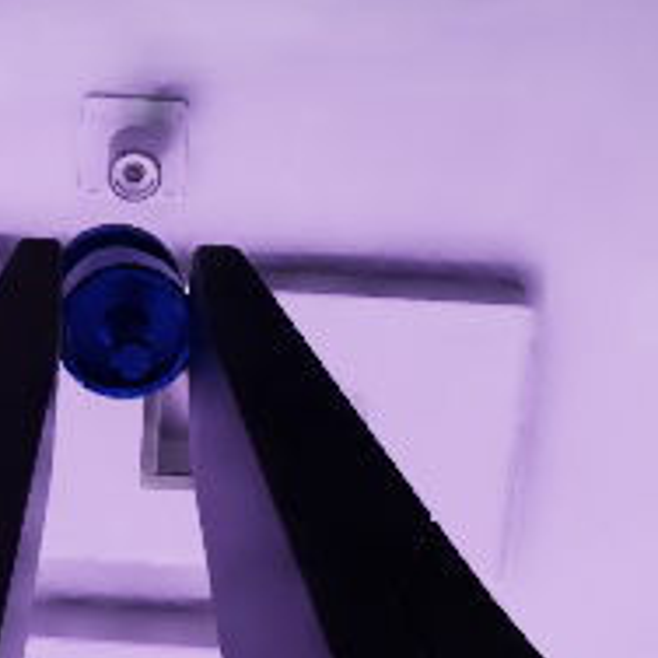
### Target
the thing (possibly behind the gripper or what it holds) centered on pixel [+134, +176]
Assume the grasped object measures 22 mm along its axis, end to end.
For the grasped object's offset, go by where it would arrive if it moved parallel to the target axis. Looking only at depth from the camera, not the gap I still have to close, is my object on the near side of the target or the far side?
It's on the near side.

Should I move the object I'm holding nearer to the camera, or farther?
I should move it farther.

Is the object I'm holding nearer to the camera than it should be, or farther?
It's nearer than it should be.

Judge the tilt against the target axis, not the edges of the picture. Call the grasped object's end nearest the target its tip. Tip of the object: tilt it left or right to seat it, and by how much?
Right by 5°

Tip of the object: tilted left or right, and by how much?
Left by 5°

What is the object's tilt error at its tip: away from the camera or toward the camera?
The tip is off by 5° away from the camera.

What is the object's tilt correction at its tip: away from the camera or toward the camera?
The tip needs 5° toward the camera.

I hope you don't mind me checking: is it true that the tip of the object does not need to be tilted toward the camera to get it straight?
No

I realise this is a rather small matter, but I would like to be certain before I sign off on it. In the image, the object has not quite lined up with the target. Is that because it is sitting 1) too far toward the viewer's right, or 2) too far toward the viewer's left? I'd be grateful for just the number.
2

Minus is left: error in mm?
-2.7 mm

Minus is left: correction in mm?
2.7 mm
